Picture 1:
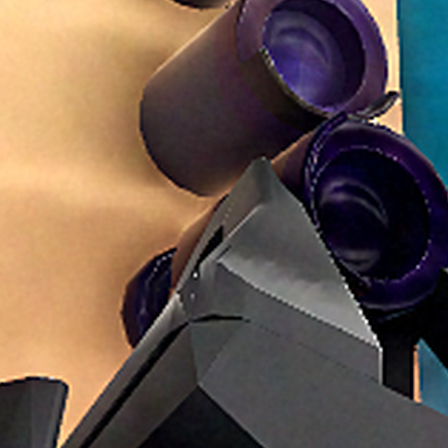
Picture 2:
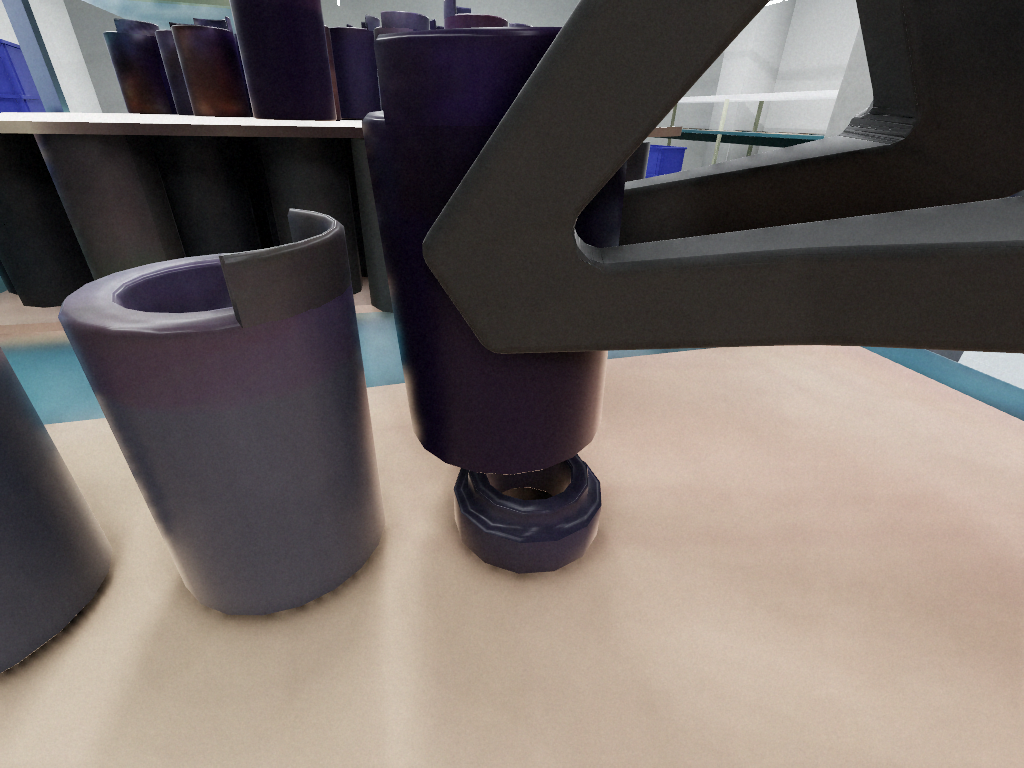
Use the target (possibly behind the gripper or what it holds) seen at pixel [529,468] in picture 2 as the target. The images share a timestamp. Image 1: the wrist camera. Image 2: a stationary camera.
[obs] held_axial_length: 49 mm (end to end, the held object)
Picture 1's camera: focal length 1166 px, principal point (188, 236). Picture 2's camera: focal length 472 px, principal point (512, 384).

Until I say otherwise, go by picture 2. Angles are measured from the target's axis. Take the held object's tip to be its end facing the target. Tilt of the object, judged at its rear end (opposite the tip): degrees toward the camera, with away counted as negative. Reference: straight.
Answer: 3°
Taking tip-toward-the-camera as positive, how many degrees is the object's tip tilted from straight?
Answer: -3 degrees
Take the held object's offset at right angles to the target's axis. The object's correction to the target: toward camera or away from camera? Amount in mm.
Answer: Toward camera, 3.4 mm.
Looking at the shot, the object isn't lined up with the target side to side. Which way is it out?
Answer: Left
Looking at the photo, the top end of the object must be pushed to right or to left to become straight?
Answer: right
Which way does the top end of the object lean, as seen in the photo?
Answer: Left
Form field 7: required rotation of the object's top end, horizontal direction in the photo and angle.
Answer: Right, 3°
